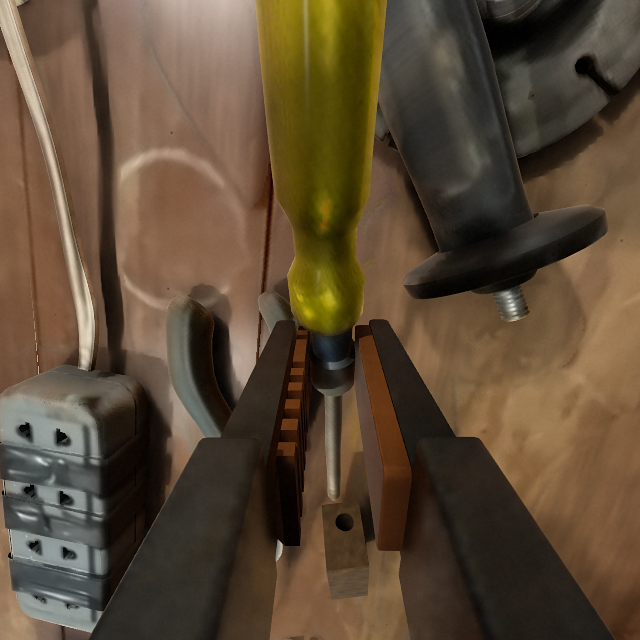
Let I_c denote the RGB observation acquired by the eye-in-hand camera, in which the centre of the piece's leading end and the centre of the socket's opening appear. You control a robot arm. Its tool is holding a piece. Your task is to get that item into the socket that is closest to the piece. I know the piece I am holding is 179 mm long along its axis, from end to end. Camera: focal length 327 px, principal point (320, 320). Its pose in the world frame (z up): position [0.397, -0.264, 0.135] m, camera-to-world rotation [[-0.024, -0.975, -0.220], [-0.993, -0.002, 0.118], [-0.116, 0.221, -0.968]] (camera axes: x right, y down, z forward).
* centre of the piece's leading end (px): (333, 498)
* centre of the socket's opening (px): (344, 522)
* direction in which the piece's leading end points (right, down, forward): [0.02, 0.76, 0.65]
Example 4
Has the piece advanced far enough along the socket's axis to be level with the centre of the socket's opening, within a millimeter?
no
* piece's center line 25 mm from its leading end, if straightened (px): (330, 465)
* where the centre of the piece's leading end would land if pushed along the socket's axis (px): (334, 506)
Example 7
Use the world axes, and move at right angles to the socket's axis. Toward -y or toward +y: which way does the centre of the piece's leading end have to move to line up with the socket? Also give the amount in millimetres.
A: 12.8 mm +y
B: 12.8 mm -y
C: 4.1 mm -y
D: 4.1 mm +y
C
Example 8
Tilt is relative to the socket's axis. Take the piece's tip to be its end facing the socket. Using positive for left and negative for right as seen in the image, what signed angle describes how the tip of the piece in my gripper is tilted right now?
3°
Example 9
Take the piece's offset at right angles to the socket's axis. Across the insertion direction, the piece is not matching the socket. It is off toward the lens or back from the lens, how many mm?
Back from the lens, 5.9 mm.
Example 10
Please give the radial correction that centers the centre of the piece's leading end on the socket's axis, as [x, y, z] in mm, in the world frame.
[-2.3, -4.1, 4.9]
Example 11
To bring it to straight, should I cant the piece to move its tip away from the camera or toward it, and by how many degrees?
Tip toward the camera, 3°
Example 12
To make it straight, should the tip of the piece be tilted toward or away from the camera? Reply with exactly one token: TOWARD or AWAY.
TOWARD
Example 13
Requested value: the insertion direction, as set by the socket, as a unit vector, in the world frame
[-0.90, 0.00, -0.43]
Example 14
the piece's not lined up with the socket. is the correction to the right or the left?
to the right
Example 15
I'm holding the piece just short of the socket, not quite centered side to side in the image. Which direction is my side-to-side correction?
Rightward.
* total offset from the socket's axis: 6.8 mm
